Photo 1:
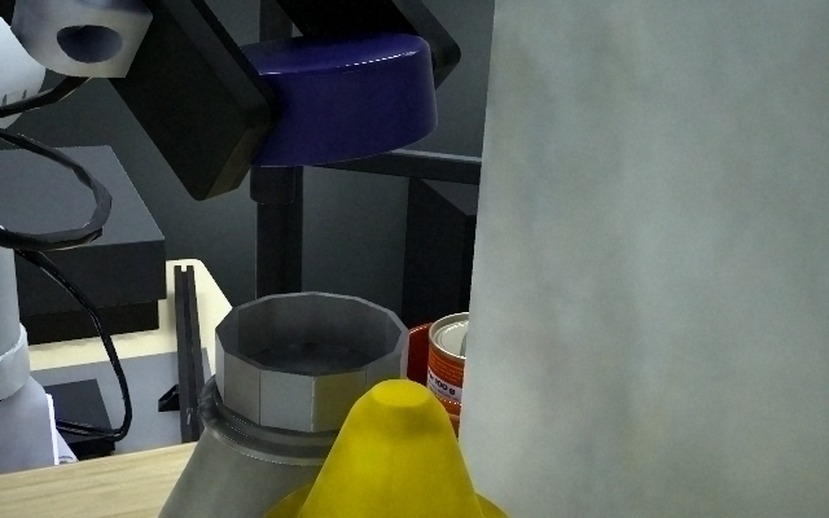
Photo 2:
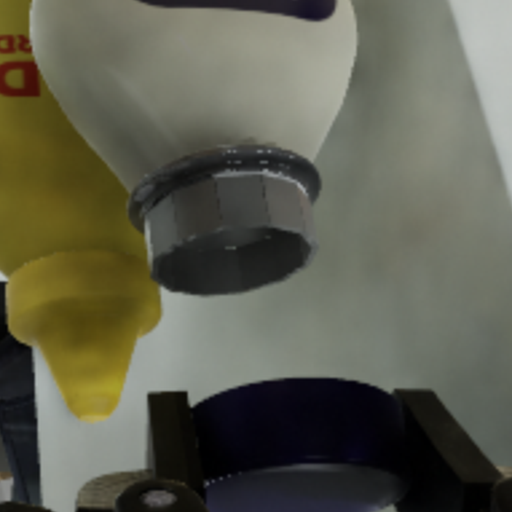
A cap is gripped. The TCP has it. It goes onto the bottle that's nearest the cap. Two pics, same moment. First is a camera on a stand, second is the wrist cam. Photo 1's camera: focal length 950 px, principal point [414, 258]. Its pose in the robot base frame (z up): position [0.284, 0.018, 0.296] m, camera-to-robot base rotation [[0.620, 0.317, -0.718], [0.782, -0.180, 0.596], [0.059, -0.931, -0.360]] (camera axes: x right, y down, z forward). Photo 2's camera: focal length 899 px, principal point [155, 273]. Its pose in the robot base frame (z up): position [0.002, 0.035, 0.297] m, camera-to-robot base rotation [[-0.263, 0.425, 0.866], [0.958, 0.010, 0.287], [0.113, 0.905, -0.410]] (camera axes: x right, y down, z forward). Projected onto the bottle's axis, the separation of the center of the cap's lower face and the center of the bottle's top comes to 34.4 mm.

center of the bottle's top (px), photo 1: [313, 329]
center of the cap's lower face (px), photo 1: [321, 133]
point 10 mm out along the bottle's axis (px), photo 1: [314, 278]
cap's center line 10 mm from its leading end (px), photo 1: [314, 75]
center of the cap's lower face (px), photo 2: [289, 421]
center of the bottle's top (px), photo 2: [233, 263]
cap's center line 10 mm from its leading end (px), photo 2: [295, 474]
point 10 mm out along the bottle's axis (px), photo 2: [241, 308]
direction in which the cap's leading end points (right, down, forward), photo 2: [-0.02, -0.86, 0.51]
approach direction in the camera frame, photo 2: [-0.11, -0.91, 0.41]
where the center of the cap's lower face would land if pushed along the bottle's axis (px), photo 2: [259, 253]
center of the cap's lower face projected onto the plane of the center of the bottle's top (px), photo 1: [316, 315]
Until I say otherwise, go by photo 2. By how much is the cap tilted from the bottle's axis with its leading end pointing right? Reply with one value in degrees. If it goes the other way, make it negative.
+4
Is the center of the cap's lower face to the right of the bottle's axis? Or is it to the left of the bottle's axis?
right
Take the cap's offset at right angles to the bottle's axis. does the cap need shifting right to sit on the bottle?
no
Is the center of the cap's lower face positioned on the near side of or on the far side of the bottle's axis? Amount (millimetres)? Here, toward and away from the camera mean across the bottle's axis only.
near side, 3 mm
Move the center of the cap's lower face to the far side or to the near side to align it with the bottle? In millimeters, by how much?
far side, 3 mm
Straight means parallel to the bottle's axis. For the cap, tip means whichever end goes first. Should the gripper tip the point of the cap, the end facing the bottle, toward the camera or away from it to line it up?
Toward the camera
